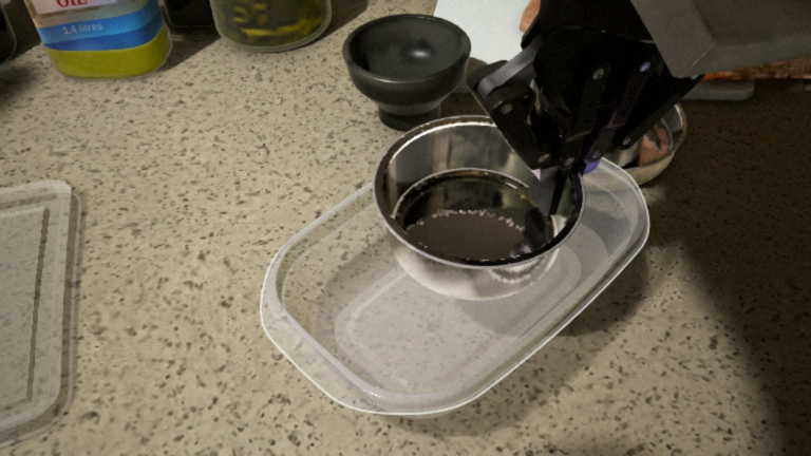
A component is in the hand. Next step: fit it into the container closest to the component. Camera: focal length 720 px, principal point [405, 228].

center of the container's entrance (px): [462, 237]
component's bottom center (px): [472, 235]
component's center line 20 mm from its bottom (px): [475, 212]
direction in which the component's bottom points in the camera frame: [0.00, 0.63, 0.77]
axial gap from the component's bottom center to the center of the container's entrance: 8 mm
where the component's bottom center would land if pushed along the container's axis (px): [472, 245]

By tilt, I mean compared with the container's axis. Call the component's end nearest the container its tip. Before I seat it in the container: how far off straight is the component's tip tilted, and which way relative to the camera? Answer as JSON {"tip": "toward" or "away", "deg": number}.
{"tip": "away", "deg": 5.9}

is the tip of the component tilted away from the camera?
yes

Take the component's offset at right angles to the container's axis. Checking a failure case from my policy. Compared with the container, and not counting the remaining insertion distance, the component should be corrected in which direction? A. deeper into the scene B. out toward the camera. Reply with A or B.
A

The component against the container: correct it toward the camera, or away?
away
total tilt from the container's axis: 6.6°
